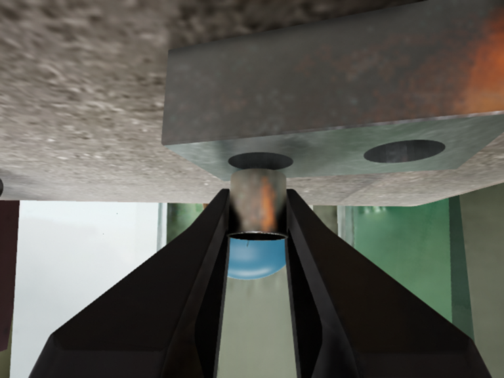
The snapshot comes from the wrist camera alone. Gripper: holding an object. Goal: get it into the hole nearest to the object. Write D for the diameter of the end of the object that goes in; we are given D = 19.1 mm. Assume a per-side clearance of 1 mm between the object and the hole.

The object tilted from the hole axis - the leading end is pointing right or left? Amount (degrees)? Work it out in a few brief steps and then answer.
Leading end at (258, 177)
20 mm back along its center line: (257, 235)
If it were straight, that would be at (257, 236)
The difference has a component of 0.4 px left
At about 3.04 px/mm, that's 0.4 / 3.04 = 0.1 mm
Its rear end leans asin(0.1 / 20) = 0° that way
So: 0°
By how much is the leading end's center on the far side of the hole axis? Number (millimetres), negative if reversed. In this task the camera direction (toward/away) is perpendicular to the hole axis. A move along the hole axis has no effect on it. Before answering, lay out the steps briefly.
Leading end at (258, 177), hole at (260, 162)
Gap along the axis ≈ 3.3 mm
Pushed straight in, it lands at (258, 168)
Its miss has a component of 5.8 px farther from the camera
Scale that way ≈ 0.82 px/mm
Offset = 5.8 / 0.82 = 7.1 mm
So: 7.1
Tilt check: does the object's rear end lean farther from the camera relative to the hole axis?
no
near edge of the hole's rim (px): (260, 152)
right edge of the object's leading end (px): (286, 178)
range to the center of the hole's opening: 10.2 cm
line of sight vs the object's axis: 72°
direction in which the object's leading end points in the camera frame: [0.03, -0.96, 0.27]
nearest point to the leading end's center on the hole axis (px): (260, 172)
